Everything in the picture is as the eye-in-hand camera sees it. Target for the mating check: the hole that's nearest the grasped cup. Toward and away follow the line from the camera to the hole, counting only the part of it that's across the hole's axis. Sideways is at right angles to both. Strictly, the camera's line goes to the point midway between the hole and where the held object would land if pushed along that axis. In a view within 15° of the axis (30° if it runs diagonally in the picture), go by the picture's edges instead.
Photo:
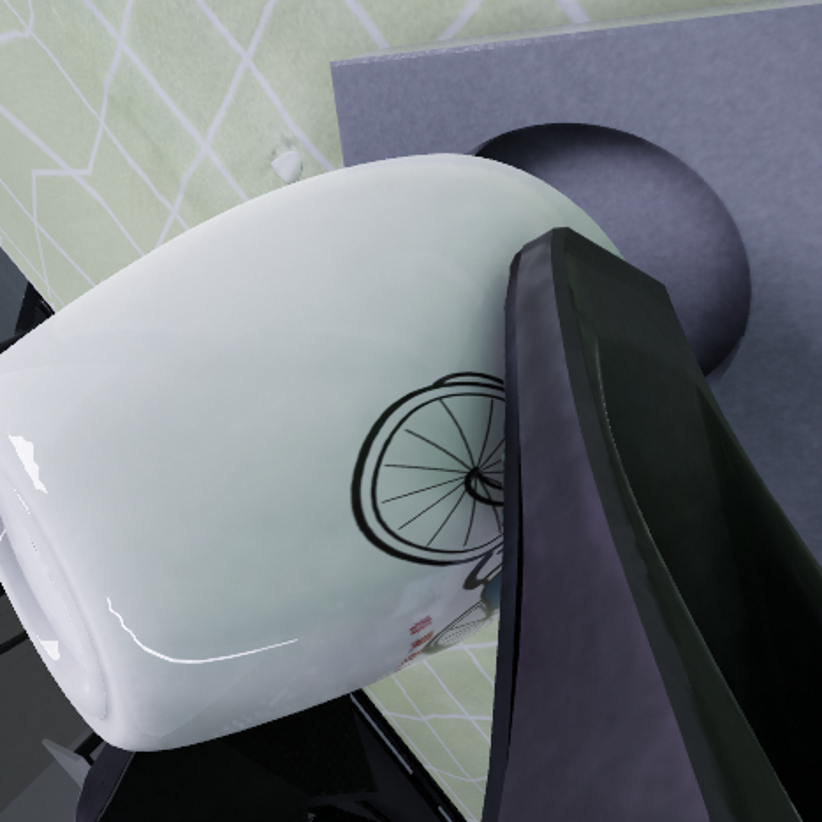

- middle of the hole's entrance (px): (551, 299)
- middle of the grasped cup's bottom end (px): (445, 371)
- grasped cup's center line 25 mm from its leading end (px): (353, 416)
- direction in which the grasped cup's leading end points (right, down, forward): [0.69, -0.34, 0.64]
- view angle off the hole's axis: 31°
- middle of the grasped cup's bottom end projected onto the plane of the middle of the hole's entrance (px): (538, 281)
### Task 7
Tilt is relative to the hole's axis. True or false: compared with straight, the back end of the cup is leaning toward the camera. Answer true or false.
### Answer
true
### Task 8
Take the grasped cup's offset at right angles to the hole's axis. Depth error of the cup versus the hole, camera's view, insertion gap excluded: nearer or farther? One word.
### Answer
nearer
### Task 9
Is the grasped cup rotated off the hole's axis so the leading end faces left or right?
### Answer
right
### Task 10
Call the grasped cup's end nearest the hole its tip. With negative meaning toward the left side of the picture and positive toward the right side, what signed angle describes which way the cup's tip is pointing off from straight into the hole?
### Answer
+11°
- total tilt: 12°
